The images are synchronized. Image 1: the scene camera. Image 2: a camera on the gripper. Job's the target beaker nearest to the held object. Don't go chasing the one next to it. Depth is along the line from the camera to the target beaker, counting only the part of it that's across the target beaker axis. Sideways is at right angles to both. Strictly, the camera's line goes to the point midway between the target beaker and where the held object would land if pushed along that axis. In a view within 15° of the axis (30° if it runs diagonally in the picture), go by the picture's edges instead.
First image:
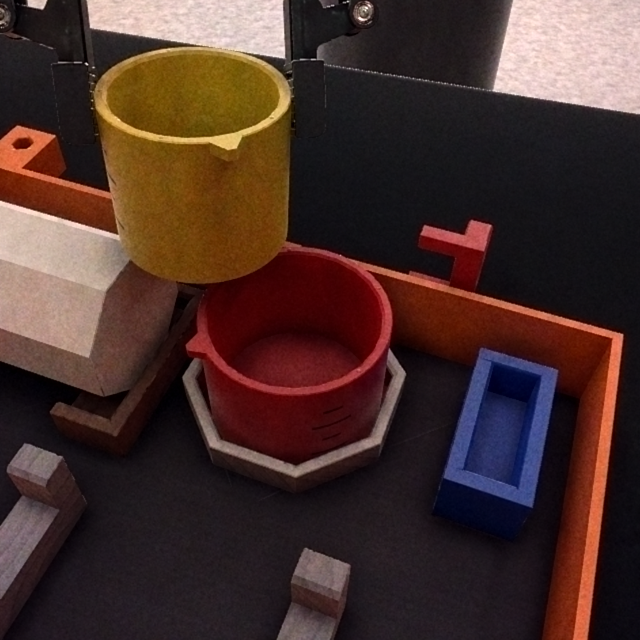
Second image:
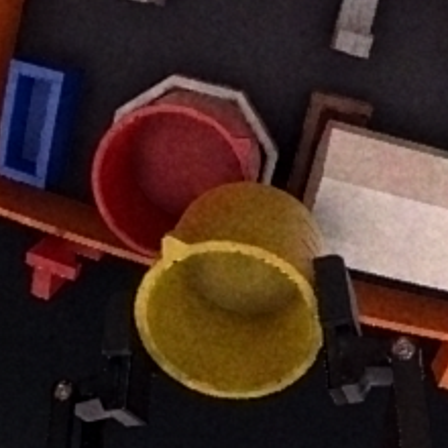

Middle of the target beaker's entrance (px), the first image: (295, 313)
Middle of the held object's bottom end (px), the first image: (204, 228)
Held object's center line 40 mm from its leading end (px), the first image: (194, 101)
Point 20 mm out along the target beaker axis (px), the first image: (294, 264)
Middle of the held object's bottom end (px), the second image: (248, 252)
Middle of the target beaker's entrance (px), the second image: (168, 185)
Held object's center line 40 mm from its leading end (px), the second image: (228, 320)
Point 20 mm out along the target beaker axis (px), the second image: (153, 202)
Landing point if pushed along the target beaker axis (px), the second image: (252, 237)
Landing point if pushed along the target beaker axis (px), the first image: (209, 261)
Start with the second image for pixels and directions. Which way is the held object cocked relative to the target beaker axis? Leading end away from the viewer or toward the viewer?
Toward
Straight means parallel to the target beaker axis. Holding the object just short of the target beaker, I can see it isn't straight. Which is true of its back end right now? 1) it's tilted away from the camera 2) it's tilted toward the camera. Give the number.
1
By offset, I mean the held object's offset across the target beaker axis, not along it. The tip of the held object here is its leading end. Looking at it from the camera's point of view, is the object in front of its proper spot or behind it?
behind
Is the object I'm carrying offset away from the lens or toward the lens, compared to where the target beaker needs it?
It's offset away from the lens.
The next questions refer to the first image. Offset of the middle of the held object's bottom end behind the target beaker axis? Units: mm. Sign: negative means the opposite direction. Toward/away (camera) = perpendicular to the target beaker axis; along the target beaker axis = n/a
24
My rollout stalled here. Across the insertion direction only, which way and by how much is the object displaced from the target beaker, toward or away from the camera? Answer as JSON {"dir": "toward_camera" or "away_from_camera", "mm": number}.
{"dir": "away_from_camera", "mm": 24}
